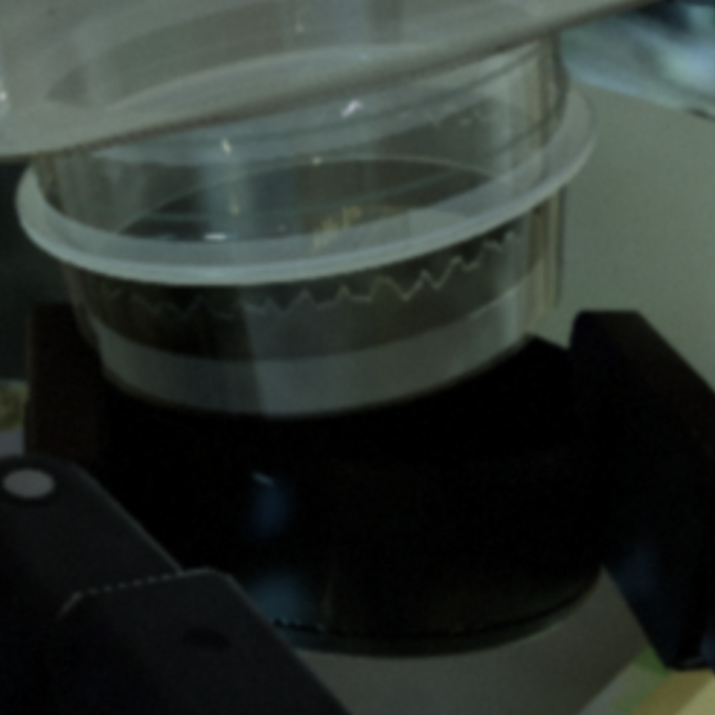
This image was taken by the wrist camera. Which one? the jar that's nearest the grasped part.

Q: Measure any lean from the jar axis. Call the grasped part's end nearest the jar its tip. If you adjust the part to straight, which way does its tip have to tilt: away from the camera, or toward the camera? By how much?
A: Toward the camera, 10 degrees
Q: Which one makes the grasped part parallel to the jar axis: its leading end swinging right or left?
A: Left
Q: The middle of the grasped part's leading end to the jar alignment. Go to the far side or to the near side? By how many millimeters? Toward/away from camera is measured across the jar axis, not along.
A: Far side, 1.3 mm
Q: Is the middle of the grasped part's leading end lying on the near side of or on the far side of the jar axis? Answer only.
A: Near side
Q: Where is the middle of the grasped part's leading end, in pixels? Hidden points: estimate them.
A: (349, 368)
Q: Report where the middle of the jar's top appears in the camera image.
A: (314, 297)
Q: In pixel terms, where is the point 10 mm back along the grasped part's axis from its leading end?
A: (341, 457)
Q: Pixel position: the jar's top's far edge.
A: (304, 205)
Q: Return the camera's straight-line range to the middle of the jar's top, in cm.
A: 15.9 cm
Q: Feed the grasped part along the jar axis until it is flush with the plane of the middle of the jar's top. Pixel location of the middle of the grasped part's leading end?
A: (341, 299)
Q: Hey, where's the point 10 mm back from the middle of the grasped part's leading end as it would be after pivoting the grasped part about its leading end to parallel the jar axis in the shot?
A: (359, 449)
